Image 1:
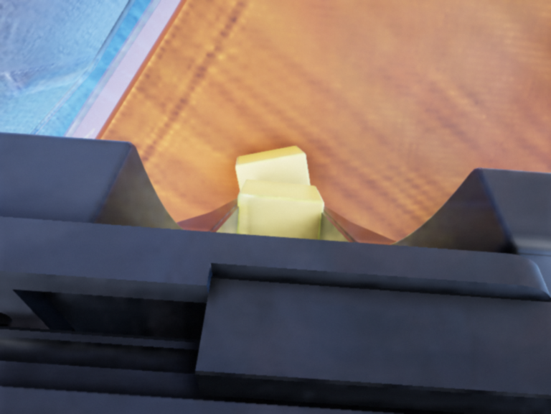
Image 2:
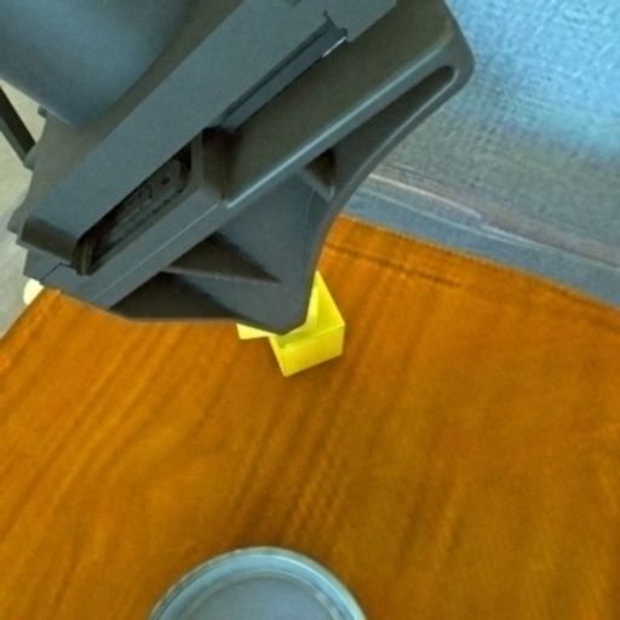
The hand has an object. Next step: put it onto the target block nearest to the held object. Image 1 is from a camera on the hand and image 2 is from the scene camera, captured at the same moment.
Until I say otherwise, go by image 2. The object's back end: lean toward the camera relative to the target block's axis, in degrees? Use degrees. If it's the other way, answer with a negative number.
-4
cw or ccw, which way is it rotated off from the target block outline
cw
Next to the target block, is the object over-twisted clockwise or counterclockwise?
clockwise
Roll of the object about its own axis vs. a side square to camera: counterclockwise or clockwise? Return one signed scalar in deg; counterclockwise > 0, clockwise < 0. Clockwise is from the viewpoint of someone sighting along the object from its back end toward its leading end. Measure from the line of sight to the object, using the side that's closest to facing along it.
0
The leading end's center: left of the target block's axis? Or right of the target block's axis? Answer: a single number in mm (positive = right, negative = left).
-9
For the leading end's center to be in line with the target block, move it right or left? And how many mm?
9 mm right
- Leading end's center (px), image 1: [277, 218]
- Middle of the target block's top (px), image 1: [276, 192]
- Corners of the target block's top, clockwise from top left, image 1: [234, 165], [305, 151], [316, 218], [248, 231]
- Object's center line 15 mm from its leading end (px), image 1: [277, 229]
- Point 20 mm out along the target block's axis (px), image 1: [280, 204]
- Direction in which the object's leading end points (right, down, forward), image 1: [0.00, -0.23, 0.97]
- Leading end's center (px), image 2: [276, 305]
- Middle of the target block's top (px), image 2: [300, 307]
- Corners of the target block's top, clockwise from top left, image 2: [255, 291], [318, 268], [346, 325], [280, 350]
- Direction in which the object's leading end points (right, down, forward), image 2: [0.01, 0.55, 0.83]
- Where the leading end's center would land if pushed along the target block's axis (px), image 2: [277, 312]
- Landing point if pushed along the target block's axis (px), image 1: [276, 214]
